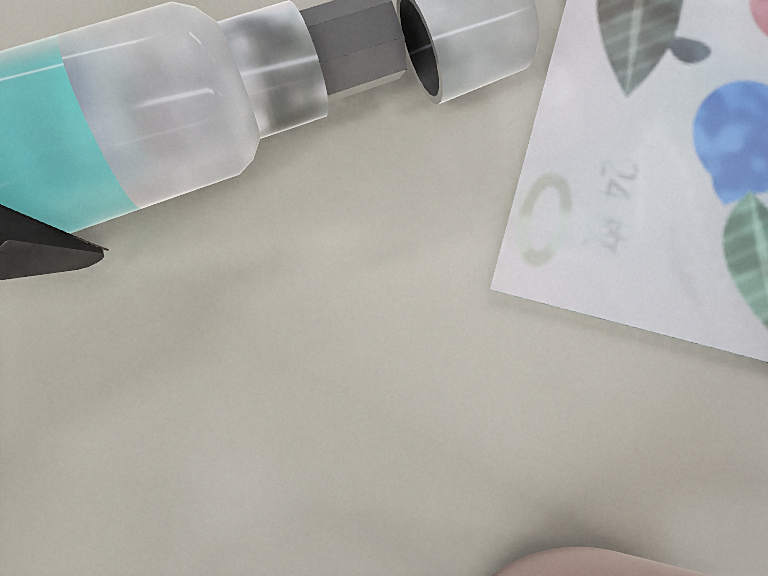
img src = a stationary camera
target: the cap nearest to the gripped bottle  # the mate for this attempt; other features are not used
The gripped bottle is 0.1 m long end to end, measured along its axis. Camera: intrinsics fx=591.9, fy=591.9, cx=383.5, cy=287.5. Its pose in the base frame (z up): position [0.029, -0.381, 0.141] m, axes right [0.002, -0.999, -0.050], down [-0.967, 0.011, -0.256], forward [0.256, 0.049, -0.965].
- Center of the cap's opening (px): (418,48)
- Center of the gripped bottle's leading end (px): (388,34)
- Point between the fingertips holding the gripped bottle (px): (79,181)
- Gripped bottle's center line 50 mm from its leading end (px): (174,103)
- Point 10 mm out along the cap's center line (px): (376,65)
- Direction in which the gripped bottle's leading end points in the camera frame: [0.91, -0.37, 0.17]
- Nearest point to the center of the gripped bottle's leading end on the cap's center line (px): (403,54)
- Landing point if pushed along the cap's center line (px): (403,28)
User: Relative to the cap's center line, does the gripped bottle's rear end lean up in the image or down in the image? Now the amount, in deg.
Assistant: Up, 3°
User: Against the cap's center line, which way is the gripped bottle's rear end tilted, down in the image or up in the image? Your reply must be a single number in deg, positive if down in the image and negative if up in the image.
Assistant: -3
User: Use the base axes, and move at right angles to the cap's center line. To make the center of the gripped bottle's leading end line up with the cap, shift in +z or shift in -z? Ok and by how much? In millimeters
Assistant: +z, 3.2 mm
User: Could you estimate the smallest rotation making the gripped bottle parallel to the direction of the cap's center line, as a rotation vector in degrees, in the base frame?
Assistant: [-6, -3, -1]
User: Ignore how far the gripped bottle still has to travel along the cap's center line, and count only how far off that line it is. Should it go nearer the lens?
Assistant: Yes
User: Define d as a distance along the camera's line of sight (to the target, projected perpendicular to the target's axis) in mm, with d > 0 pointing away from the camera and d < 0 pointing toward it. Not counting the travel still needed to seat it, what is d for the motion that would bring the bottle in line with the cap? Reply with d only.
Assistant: -7.5
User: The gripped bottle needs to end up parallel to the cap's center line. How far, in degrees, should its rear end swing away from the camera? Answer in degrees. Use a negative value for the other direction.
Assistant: 6
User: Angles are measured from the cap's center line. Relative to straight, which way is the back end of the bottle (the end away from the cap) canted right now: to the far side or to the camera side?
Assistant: Camera side
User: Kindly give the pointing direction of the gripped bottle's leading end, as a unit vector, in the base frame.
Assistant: [0.40, -0.91, -0.12]
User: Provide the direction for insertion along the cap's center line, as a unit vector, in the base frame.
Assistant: [0.39, -0.92, 0.00]
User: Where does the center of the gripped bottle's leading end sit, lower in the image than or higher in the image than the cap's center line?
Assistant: Higher
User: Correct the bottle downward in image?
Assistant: Yes
